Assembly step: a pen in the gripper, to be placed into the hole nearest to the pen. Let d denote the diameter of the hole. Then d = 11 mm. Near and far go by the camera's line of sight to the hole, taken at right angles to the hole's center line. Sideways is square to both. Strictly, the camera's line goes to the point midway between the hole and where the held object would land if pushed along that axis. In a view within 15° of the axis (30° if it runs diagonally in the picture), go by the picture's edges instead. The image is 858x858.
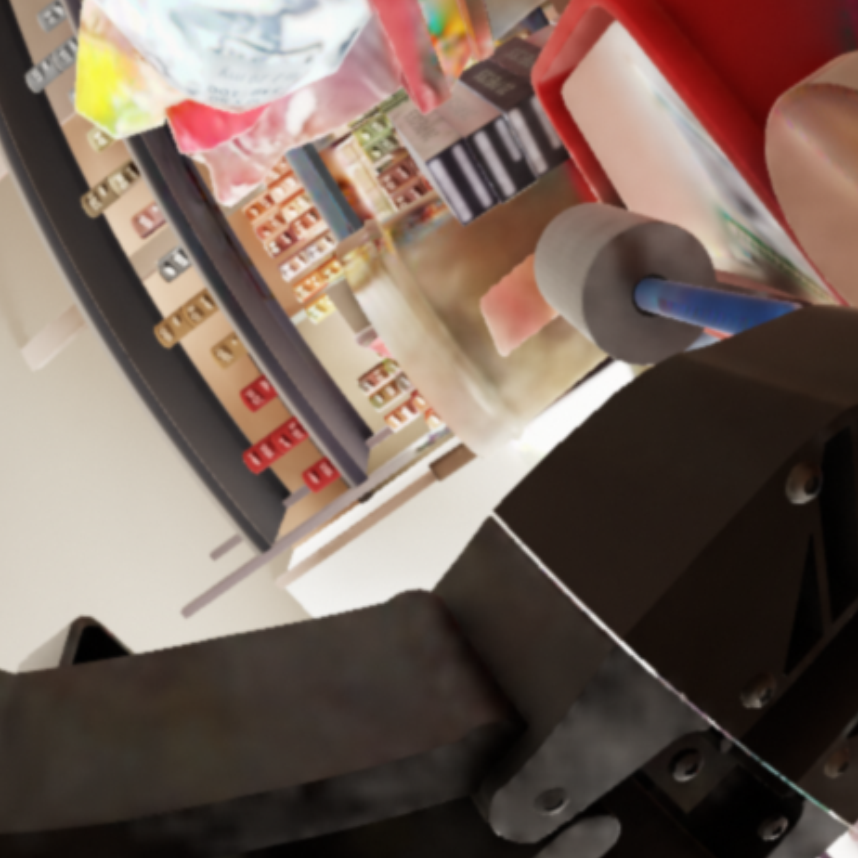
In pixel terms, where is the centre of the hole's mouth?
(652, 295)
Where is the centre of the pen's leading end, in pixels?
(643, 292)
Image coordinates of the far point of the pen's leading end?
(654, 298)
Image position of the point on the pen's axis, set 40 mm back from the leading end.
(746, 316)
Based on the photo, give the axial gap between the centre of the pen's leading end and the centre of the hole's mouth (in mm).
0.9 mm
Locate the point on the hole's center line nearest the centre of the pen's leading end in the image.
(653, 296)
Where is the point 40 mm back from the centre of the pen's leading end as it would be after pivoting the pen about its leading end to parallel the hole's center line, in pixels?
(724, 336)
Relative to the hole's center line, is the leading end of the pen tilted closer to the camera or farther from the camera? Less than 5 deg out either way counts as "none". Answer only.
none
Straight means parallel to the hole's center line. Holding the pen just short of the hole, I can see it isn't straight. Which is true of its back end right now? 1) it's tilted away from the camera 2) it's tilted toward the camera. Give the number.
1
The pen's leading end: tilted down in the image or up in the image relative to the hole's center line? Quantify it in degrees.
down, 8.1 deg
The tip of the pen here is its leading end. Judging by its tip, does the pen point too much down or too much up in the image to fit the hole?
down
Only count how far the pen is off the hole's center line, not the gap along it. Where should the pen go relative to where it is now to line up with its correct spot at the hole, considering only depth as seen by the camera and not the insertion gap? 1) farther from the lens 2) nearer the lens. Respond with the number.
1
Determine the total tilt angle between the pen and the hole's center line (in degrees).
9.0 deg
